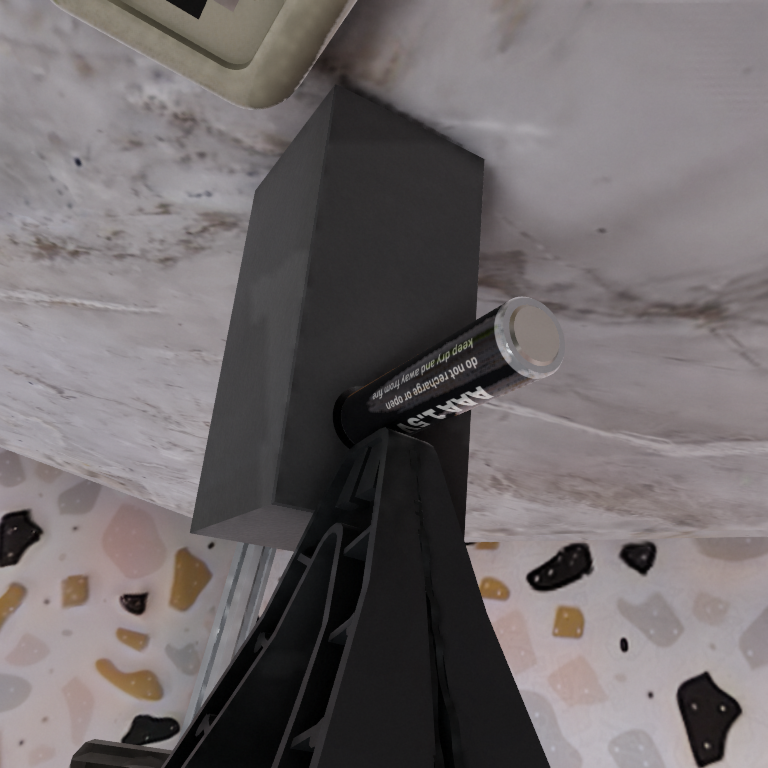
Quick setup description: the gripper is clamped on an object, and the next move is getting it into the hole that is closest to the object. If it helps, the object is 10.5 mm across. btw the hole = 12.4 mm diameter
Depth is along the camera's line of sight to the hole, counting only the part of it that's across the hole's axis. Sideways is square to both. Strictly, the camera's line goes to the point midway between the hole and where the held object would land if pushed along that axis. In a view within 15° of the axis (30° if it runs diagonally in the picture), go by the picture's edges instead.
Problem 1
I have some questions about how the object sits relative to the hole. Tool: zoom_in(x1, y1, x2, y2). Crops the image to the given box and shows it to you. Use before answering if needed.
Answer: zoom_in(210, 240, 460, 490)
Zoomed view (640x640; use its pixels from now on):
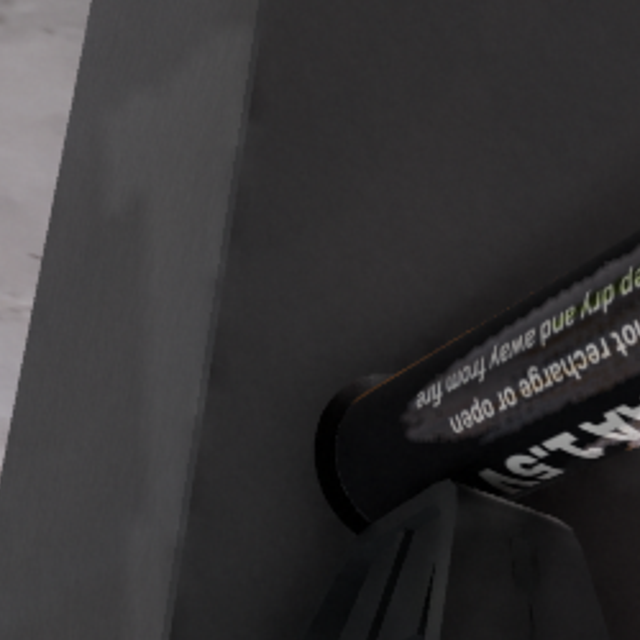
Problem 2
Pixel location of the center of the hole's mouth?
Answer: (395, 461)
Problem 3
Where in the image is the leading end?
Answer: (392, 467)
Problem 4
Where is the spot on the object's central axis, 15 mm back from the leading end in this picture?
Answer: (509, 407)
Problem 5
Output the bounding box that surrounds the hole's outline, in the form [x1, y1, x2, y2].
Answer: [314, 374, 472, 550]
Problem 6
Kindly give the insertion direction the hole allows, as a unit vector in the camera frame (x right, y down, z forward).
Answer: [-0.51, 0.27, 0.82]
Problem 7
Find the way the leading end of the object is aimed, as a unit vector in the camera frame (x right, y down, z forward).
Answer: [-0.50, 0.29, 0.82]
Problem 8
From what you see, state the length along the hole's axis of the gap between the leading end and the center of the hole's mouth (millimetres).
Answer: 1.8
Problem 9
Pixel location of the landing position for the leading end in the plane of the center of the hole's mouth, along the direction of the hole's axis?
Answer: (378, 473)
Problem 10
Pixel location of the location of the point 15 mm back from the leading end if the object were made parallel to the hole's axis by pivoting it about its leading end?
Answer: (512, 410)
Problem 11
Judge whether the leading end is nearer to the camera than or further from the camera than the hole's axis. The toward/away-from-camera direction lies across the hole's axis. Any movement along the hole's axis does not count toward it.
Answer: nearer
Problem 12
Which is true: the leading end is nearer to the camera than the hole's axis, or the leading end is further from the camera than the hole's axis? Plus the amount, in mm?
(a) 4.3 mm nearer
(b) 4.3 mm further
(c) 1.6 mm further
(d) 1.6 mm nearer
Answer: d
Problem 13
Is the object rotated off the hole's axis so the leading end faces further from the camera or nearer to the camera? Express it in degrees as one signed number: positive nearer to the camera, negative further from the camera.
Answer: 0
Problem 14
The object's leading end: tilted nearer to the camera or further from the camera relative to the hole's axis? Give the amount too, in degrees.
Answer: 0°
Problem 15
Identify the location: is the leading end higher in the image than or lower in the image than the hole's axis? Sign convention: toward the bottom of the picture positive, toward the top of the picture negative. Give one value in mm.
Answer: 0.3
